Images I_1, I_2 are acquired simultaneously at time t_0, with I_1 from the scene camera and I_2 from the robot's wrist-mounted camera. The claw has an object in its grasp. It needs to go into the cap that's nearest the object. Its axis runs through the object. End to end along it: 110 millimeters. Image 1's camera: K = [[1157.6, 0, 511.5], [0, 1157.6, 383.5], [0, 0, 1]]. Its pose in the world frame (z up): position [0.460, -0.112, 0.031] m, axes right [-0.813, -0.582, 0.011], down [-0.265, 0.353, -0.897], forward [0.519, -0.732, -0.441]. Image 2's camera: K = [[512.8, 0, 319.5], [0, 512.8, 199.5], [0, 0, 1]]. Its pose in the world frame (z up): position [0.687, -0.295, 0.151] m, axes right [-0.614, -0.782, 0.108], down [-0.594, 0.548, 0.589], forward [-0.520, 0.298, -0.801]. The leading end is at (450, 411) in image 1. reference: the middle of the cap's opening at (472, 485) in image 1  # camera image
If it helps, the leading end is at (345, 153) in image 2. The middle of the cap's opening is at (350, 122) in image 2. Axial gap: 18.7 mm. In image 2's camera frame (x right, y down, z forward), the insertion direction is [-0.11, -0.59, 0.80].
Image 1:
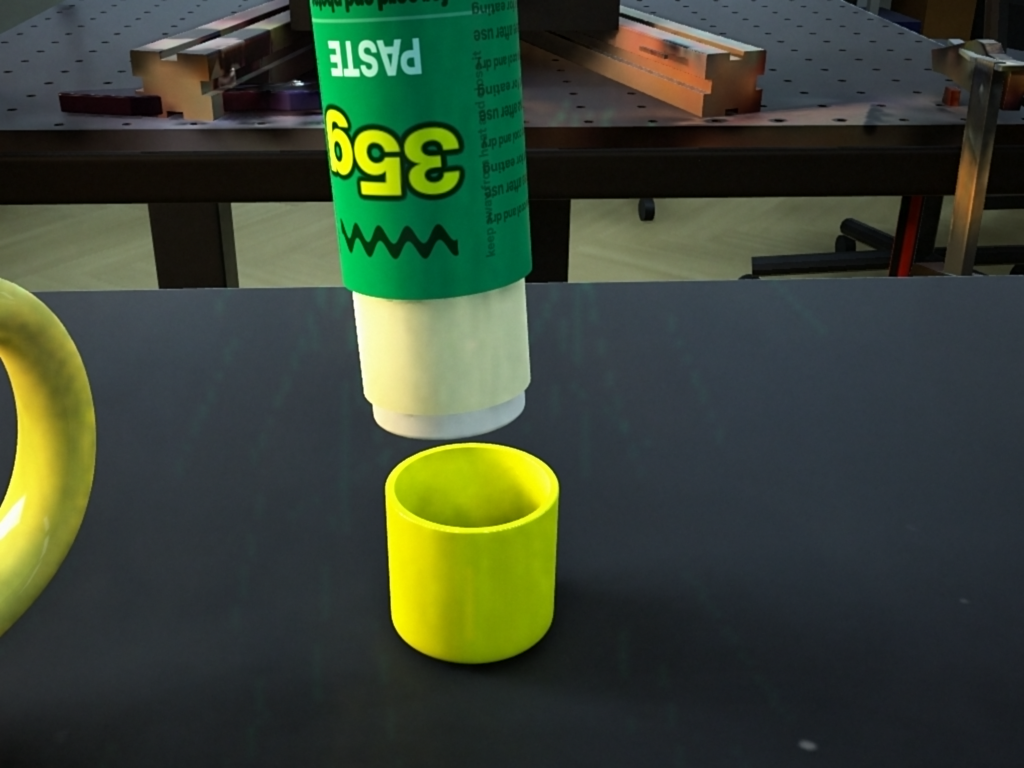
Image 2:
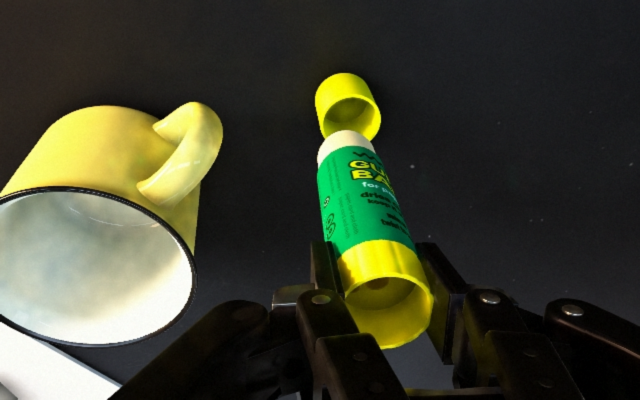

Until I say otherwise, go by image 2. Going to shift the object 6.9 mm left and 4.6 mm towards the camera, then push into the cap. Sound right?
No. That move goes the wrong way. Swing the object's rear end 7° away from the camera, pivoting on its leading end. Move the object 6.9 mm right and 4.6 mm towards the camera. Then push it straight in.
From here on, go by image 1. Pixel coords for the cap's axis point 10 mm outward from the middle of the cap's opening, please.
(471, 435)
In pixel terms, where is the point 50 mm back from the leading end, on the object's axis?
(422, 100)
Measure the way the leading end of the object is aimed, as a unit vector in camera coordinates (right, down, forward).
[0.06, 0.93, 0.36]
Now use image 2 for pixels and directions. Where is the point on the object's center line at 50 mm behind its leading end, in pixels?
(358, 207)
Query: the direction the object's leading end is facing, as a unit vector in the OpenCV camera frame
[-0.06, -0.50, 0.86]
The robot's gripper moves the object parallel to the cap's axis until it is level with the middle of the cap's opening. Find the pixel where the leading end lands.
(339, 134)
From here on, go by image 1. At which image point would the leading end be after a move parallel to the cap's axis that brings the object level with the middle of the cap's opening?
(451, 507)
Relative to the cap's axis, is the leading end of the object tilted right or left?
Right
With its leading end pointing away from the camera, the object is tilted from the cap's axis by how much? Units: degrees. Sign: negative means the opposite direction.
-5
